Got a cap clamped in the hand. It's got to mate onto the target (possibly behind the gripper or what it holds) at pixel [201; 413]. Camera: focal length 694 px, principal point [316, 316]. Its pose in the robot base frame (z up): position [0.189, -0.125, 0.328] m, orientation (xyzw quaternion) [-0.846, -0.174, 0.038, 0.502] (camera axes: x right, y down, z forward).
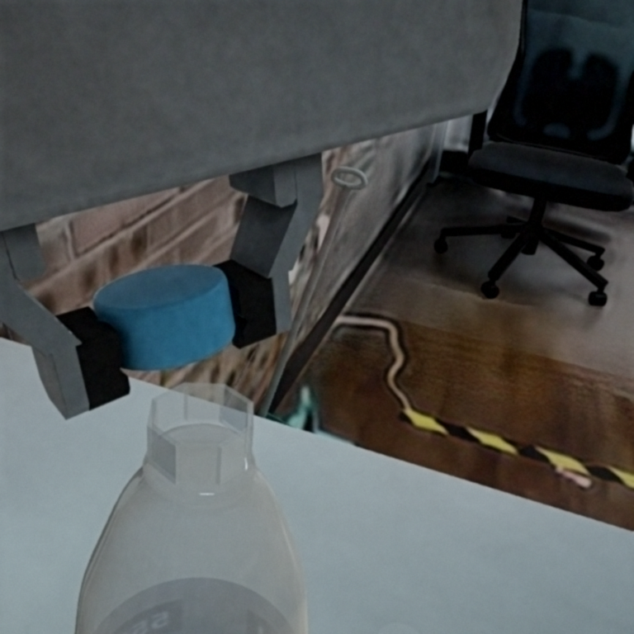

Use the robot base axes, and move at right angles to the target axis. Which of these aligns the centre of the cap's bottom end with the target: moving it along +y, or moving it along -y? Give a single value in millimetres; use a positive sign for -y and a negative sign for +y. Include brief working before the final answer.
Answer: Move right ≈ 7.2 mm, along [0.88, 0.47, 0.00]
Move farther from the camera ≈ -13.8 mm, along [-0.47, 0.88, 0.00]
y: 7.2 × 0.47 + -13.8 × 0.88 = -8.8 mm
So: 8.8

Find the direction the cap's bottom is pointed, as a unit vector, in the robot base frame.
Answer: [0.25, -0.04, -0.97]

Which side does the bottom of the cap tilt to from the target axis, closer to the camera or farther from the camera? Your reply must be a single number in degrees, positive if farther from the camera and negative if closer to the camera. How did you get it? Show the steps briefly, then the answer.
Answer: If it were straight, the cap would be seen about 58° from end-on
It's seen about 67° from end-on
Its rear end leans 67 - 58 = 9° farther from the camera, so its bottom points closer to the camera
So: -9

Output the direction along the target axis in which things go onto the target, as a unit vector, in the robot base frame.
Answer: [0.00, 0.00, -1.00]

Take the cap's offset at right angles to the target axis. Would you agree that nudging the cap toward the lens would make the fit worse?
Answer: No

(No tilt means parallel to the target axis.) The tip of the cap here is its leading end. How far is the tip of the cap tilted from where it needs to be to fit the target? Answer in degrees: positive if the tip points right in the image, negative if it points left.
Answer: +12°

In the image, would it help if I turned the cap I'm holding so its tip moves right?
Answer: No

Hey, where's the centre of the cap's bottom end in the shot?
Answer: [171, 342]

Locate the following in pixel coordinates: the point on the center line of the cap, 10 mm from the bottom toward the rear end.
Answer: [163, 304]

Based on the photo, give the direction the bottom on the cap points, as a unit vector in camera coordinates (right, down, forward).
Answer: [0.11, 0.92, 0.39]

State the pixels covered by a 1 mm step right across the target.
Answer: 4.4

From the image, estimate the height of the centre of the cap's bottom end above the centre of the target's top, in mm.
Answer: 10.4

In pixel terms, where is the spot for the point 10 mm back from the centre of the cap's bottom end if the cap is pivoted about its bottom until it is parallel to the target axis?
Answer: [172, 306]

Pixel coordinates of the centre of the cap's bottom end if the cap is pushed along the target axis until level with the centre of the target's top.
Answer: [171, 378]

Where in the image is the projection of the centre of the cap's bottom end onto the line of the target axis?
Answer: [202, 376]
